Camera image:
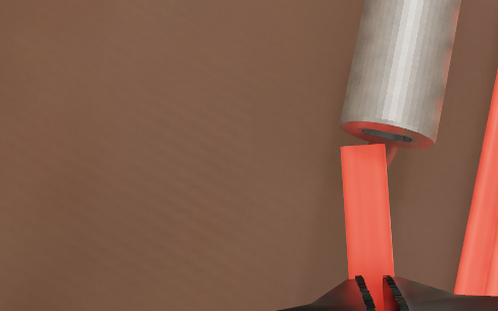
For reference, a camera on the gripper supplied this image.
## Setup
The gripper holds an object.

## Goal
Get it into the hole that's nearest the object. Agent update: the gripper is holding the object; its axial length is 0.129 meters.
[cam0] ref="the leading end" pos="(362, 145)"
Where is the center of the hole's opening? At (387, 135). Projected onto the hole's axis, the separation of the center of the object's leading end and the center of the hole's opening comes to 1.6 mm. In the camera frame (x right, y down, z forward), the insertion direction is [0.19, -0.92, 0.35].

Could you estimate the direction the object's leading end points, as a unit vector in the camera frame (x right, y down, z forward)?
[-0.07, -0.97, 0.22]

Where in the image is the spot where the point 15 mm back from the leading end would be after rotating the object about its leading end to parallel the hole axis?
(343, 246)

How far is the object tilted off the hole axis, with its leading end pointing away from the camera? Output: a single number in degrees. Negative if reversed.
-8

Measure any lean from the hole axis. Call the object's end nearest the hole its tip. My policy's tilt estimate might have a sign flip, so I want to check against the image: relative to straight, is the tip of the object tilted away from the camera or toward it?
The tip is tilted toward the camera.

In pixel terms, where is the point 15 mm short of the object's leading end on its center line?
(369, 249)

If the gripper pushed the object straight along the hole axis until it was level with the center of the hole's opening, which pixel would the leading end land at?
(364, 135)

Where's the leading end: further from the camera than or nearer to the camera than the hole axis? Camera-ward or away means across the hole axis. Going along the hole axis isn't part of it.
Further

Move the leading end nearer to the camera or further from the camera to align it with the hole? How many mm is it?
2.9 mm nearer

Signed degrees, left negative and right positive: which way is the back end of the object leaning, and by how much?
+15°

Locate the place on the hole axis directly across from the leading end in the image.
(385, 145)
